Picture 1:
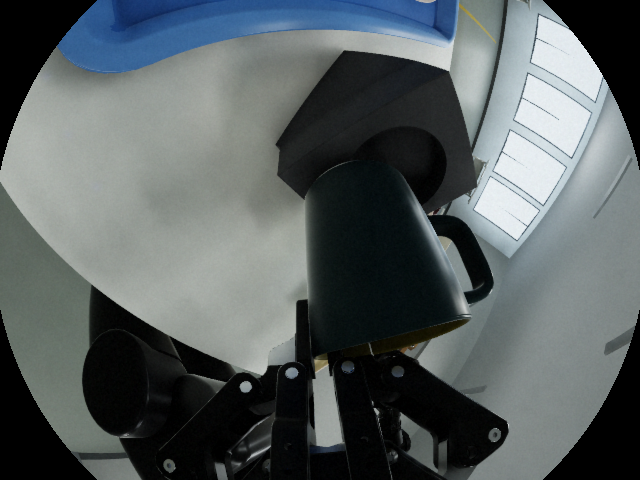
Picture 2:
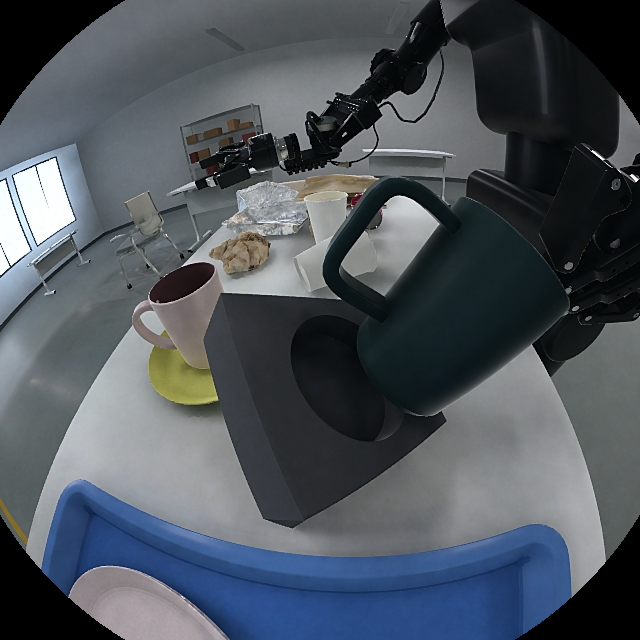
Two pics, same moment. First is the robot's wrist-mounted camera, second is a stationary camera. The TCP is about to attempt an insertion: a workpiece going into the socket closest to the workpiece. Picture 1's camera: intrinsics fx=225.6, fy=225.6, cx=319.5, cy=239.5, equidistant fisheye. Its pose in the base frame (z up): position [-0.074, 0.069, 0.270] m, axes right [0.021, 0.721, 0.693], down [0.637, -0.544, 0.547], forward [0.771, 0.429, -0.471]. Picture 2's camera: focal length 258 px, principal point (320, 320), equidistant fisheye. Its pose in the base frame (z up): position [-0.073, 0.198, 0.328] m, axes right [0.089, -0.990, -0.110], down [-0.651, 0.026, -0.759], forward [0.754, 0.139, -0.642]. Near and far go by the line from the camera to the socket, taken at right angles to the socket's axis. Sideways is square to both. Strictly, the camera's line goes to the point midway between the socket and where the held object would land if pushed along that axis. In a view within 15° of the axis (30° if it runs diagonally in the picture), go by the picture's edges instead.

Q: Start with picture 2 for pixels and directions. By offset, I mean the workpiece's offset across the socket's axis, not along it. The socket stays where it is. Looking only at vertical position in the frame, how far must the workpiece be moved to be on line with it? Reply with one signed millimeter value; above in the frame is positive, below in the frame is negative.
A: +14.1 mm

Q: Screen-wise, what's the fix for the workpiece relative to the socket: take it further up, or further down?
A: Take it further up on the screen.

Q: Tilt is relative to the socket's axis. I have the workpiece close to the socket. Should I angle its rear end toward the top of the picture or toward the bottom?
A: Bottom

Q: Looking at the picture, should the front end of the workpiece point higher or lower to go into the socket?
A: higher

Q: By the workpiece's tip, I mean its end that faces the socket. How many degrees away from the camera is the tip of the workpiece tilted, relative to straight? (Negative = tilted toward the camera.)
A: -4°

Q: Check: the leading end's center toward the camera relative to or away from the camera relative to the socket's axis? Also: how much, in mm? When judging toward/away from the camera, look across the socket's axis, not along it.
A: 32.1 mm away

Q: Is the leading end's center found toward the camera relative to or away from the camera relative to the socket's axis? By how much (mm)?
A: 32.1 mm away
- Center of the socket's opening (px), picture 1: (398, 177)
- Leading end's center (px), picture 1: (355, 199)
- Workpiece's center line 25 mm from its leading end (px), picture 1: (364, 226)
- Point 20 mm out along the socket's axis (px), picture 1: (409, 194)
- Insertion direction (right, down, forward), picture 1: [-0.10, -0.76, 0.64]
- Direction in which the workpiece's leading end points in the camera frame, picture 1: [-0.11, -0.82, 0.57]
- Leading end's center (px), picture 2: (399, 368)
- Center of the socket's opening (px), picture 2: (355, 372)
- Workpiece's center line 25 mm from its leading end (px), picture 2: (426, 344)
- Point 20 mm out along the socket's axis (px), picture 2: (379, 353)
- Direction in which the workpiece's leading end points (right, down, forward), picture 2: [-0.52, 0.67, 0.53]
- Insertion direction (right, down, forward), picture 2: [-0.52, 0.61, 0.60]
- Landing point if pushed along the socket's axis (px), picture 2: (394, 372)
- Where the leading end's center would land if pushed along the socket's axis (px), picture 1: (354, 195)
